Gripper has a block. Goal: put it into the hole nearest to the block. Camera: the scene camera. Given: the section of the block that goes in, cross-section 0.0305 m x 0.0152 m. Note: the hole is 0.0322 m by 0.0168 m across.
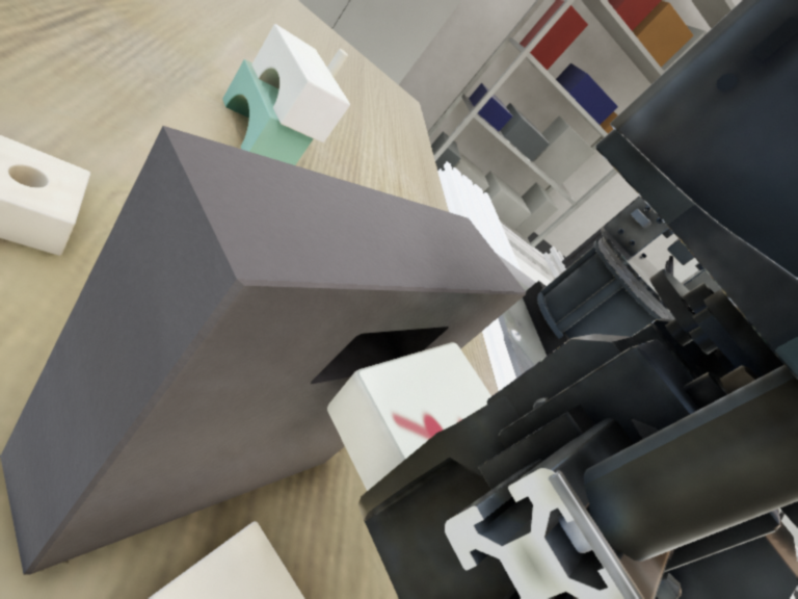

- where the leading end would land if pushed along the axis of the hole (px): (385, 358)
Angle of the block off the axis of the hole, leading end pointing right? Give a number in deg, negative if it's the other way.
-1
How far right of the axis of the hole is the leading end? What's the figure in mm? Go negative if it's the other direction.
-0.8
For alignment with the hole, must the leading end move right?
yes
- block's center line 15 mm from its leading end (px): (428, 430)
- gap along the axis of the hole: 2.9 mm
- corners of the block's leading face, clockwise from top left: (353, 369), (453, 336), (419, 370), (323, 407)
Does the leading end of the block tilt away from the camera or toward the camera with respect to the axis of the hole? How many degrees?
toward, 1°
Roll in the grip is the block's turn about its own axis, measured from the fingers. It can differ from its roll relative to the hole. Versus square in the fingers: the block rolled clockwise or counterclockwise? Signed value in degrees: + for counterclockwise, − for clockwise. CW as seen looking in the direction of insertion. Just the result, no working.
12
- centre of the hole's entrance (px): (385, 353)
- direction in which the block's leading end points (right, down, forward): [-0.52, -0.77, 0.36]
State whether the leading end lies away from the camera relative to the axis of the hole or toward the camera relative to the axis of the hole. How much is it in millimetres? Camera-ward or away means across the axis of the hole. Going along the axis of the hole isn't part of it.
away, 3.5 mm
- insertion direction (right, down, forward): [-0.50, -0.78, 0.38]
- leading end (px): (391, 369)
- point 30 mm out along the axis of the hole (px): (462, 483)
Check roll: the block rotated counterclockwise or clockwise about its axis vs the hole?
counterclockwise
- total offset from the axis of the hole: 3.6 mm
